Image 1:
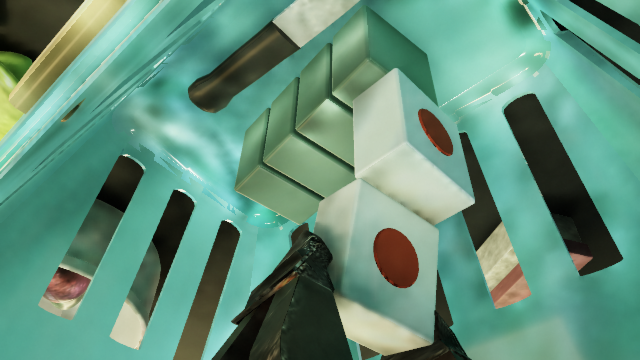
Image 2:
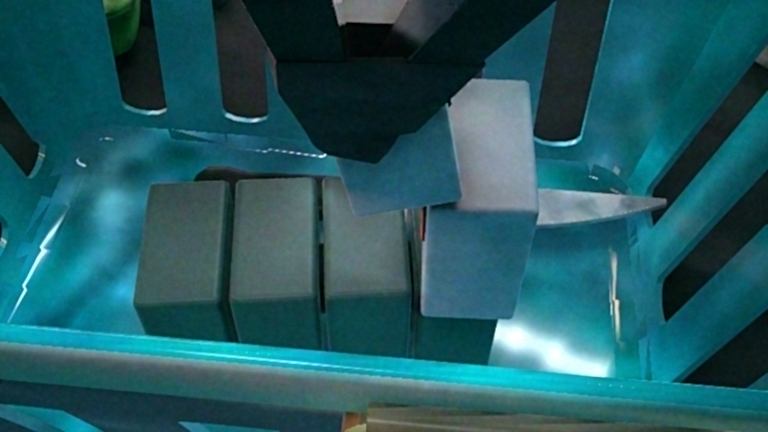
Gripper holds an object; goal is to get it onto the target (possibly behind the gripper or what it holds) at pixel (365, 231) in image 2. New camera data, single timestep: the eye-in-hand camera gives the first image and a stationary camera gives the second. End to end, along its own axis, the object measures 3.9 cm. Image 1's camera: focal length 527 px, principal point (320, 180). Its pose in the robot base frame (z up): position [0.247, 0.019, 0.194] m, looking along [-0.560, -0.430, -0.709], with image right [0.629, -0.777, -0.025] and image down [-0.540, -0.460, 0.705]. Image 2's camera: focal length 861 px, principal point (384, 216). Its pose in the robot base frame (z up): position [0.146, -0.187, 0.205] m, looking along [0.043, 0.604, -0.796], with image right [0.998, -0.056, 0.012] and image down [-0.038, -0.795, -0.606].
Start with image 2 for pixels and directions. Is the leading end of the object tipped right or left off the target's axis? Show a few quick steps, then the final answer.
Leading end at (402, 142)
30 mm back along its center line: (372, 20)
If it were straight, that would be at (407, 21)
The difference has a component of 34.8 px left
At about 5.96 px/mm, that's 34.8 / 5.96 = 5.8 mm
Its back end leans asin(5.8 / 30) = 11° that way, so its leading end points right
So: Right
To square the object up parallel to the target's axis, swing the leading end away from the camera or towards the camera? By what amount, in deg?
Away, 2°
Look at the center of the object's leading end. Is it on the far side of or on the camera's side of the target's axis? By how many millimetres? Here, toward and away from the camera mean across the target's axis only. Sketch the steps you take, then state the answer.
Image 2: leading end at (402, 142), target at (365, 231)
Image 1: leading end at (379, 214), target at (347, 138)
Let g be the gap along the axis, d the offset away from image 2's camera, and s the offset to the right in image 2
s ≈ 7.6 mm
In image 2 it looks 17.2 mm out along the axis: 0.59 g + 0.81 d - 0.03 s = 17.2
In image 1 it looks 24.6 mm out along the axis: 0.65 g - 0.54 d - 0.53 s = 24.6
Solving: g = 38.6 mm, d = -6.6 mm
So: Camera's side, 6.6 mm
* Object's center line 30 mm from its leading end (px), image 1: (368, 299)
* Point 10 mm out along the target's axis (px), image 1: (347, 156)
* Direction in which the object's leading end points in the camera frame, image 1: [0.18, -0.78, 0.60]
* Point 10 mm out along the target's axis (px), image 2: (364, 205)
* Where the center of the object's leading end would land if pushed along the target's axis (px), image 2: (397, 255)
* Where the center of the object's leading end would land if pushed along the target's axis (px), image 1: (374, 137)
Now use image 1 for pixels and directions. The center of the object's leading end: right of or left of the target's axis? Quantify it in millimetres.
Right, 10.1 mm
